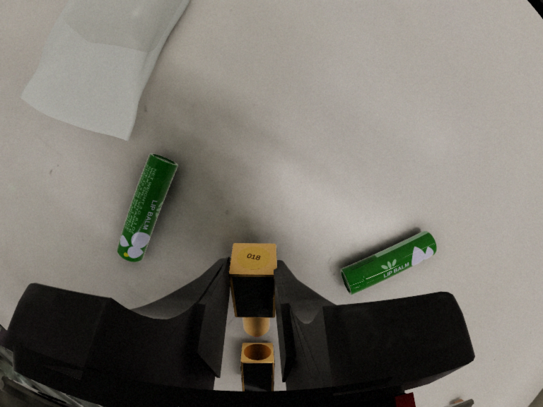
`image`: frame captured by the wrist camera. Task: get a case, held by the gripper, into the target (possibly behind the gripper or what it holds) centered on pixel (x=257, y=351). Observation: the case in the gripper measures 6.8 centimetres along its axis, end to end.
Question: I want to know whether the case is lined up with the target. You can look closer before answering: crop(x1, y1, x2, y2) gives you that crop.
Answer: crop(170, 240, 330, 400)
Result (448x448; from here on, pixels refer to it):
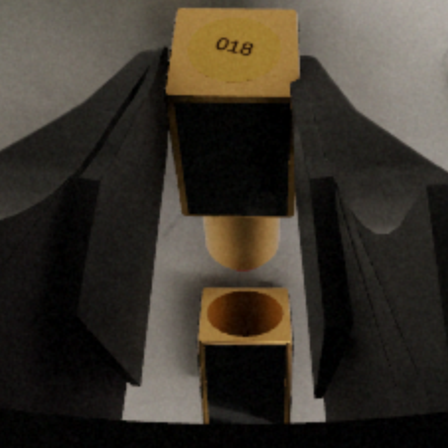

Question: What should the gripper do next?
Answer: Tilt the case's tail end 24.5 degrees further from the camera, pivoting on its leading end. Then push it straight in.

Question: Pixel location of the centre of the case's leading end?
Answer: [242, 250]

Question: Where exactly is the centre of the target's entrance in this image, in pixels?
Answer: [245, 312]

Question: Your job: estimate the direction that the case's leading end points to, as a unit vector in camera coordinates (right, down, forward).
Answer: [-0.02, 0.85, 0.53]

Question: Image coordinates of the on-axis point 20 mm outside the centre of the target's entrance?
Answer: [244, 250]

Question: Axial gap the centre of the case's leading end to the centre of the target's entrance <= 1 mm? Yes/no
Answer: no

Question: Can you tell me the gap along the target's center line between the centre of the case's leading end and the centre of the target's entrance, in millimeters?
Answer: 20 mm

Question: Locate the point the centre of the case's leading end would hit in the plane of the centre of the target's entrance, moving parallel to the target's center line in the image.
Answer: [243, 314]
